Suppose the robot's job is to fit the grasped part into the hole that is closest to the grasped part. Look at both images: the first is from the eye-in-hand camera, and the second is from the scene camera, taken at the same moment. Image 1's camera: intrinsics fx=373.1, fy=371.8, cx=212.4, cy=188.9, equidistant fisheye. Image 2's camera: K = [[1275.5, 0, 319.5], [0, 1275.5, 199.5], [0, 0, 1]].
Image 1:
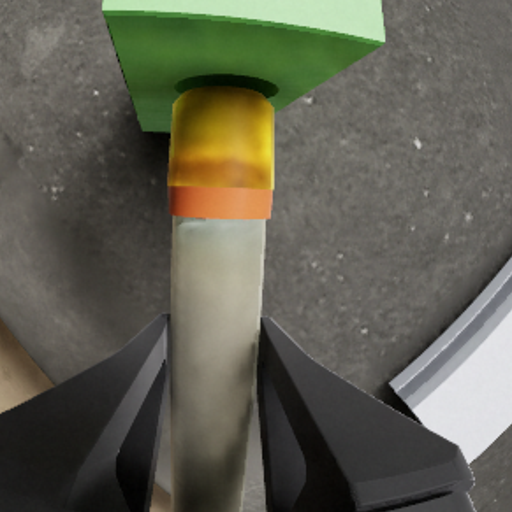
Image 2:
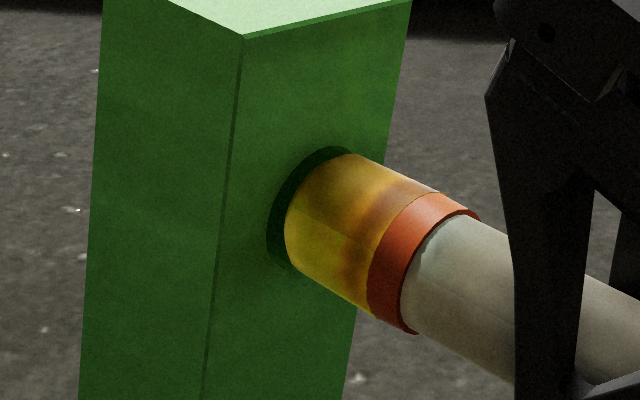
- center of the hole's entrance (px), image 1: [226, 89]
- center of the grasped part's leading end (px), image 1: [223, 98]
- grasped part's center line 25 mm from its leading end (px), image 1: [220, 186]
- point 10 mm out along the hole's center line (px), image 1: [225, 123]
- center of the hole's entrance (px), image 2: [314, 209]
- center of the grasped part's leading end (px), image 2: [321, 208]
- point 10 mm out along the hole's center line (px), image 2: [348, 227]
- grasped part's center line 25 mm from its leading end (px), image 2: [410, 256]
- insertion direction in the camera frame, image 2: [-0.73, -0.40, 0.55]
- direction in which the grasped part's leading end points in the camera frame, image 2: [-0.73, -0.39, 0.56]
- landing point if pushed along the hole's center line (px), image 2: [312, 203]
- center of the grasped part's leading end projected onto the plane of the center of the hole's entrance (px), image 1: [223, 88]

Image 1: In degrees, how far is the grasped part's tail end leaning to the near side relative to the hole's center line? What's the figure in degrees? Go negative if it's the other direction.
0.7

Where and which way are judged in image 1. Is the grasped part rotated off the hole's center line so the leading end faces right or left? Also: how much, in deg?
0.2° right

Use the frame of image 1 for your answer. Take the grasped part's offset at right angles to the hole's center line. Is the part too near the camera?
Yes

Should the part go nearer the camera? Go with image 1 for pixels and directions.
No

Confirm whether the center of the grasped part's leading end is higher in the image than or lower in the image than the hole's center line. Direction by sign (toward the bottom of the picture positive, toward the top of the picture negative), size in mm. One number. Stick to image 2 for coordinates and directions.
-1

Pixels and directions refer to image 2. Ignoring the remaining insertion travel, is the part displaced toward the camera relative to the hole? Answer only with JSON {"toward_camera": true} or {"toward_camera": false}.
{"toward_camera": true}

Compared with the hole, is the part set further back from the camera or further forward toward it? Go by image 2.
Further forward
